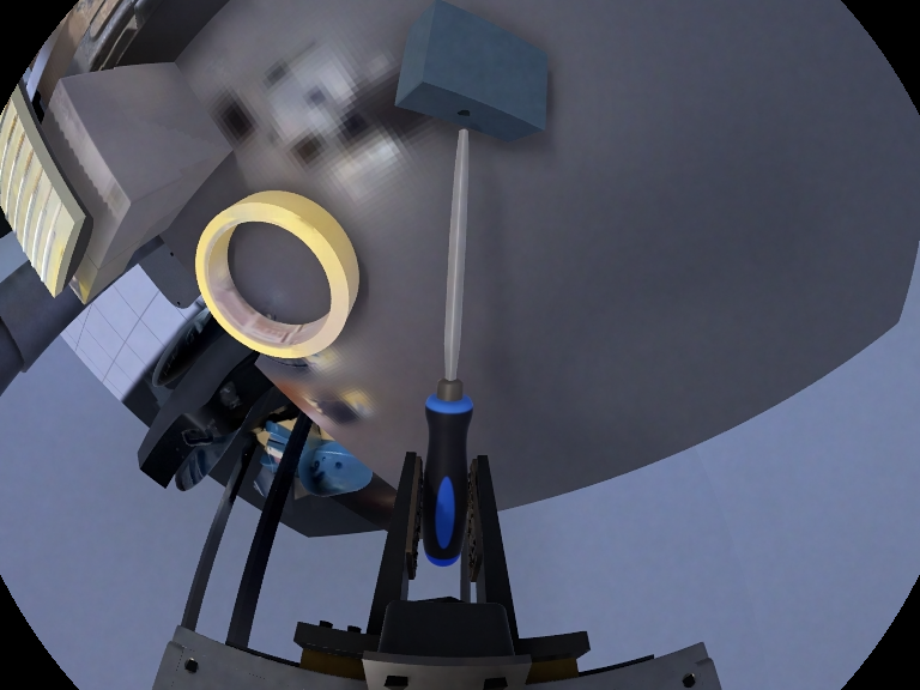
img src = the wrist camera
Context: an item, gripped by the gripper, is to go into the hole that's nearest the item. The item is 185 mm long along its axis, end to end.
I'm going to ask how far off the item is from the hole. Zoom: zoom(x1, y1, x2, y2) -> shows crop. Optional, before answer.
zoom(410, 80, 540, 210)
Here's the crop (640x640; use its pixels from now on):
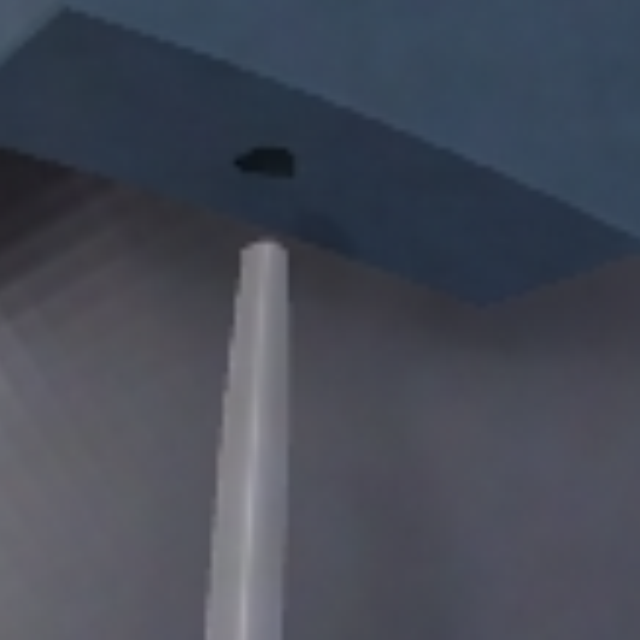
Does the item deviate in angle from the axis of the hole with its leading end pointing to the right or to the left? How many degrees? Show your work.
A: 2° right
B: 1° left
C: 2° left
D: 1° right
Leading end at (264, 249)
30 mm back along its center line: (242, 624)
If it were straight, that would be at (226, 623)
The difference has a component of 16.7 px to the right
At about 13.81 px/mm, that's 16.7 / 13.81 = 1.2 mm
Its rear end leans asin(1.2 / 30) = 2° that way, so its leading end points to the left
So: C
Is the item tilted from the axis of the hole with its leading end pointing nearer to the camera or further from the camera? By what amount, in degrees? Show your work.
Leading end at (264, 249)
30 mm back along its center line: (242, 624)
If it were straight, that would be at (226, 623)
The difference has a component of 0.5 px further from the camera
At about 2.8 px/mm, that's 0.5 / 2.8 = 0.2 mm
Its rear end leans asin(0.2 / 30) = 0° that way
So: 0°
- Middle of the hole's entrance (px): (273, 164)
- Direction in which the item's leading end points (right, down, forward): [0.05, -0.98, -0.19]
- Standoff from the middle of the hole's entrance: 6.6 mm
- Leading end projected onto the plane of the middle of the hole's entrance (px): (271, 175)
